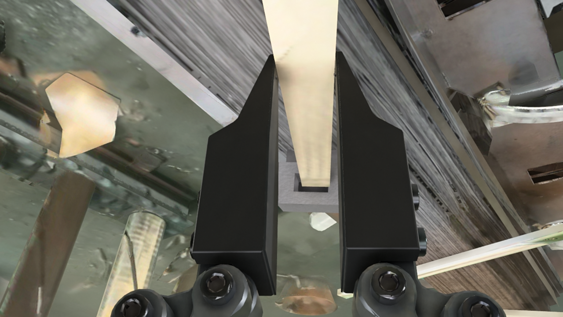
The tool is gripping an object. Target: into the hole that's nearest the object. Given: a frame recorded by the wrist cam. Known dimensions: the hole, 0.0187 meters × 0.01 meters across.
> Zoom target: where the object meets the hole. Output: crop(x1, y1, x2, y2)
crop(260, 120, 360, 220)
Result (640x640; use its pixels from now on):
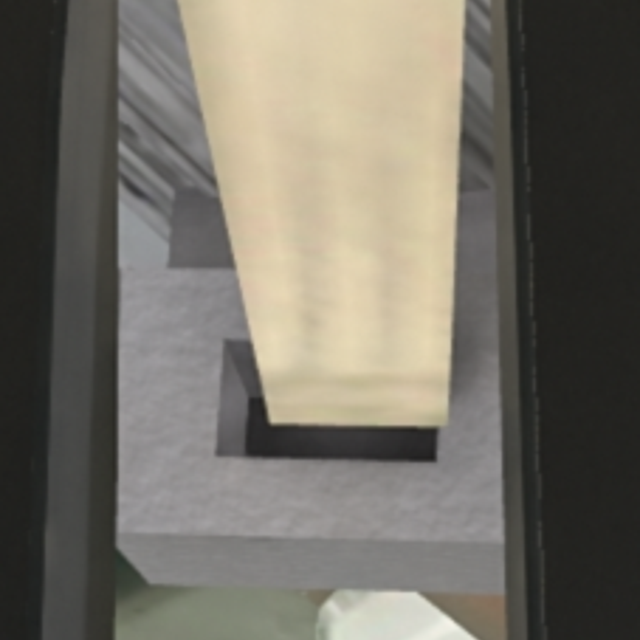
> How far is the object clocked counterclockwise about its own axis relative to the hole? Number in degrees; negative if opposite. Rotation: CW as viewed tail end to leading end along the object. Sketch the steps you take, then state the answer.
Across its leading end, its midline runs from [271, 388] to [450, 390]
Matched to the hole, that would run from [271, 387] to [450, 391]
So it's rolled about 1° counterclockwise
Final answer: 1
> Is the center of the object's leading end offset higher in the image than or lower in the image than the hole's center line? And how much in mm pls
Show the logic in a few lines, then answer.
Leading end at [360, 389], hole at [329, 400]
Gap along the axis ≈ 2.9 mm
Pushed straight in, it lands at [362, 395]
Its miss has a component of 4.0 px toward the top of the picture
Scale that way ≈ 11.87 px/mm
Offset = 4.0 / 11.87 = 0.3 mm
Final answer: Higher, 0.3 mm
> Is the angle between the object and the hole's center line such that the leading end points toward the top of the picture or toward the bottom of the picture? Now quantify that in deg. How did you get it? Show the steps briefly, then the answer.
Leading end at [360, 389]
50 mm back along its center line: [350, 219]
If it were straight, that would be at [331, 252]
The difference has a component of 32.7 px toward the top of the picture
At about 14.73 px/mm, that's 32.7 / 14.73 = 2.2 mm
Its tail end leans asin(2.2 / 50) = 3° that way, so its leading end points toward the bottom of the picture
Final answer: Down, 3 degrees
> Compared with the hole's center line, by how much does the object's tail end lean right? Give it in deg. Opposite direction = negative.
1
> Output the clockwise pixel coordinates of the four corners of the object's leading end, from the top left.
[272, 352], [450, 355], [450, 426], [270, 424]
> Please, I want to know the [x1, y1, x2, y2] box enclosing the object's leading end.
[270, 352, 450, 426]
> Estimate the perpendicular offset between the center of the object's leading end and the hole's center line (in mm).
2.7 mm
